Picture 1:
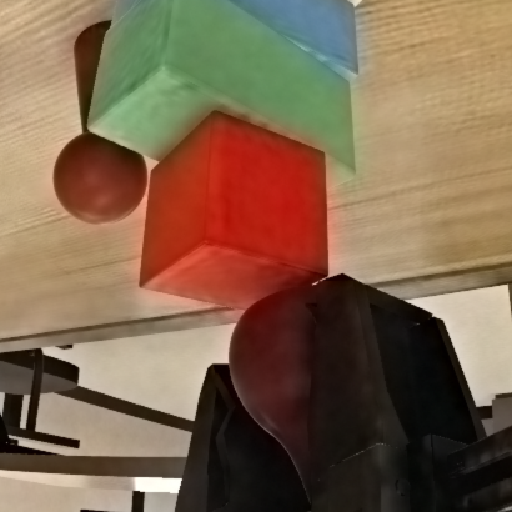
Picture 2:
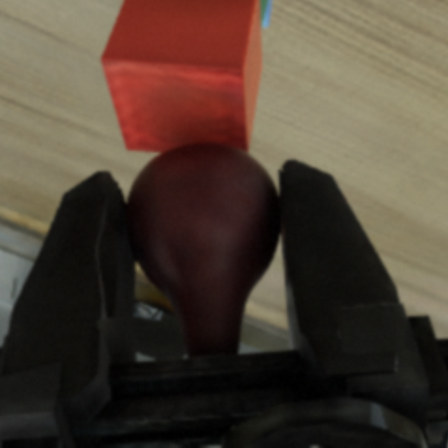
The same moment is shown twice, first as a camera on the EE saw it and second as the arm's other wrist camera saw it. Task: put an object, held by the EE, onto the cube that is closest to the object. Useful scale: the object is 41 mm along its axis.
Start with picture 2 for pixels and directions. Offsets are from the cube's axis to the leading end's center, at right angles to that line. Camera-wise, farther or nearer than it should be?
Farther

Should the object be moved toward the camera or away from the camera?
toward the camera

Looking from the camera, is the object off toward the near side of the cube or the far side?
Far side

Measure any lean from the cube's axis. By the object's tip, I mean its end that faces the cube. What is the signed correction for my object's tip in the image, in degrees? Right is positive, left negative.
13°

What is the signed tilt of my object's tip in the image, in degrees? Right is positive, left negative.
-13°

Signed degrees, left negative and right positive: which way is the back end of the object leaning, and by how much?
+13°

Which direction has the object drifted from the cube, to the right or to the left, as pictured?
It has drifted to the right.

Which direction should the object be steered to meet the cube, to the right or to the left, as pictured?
It should be steered to the left.
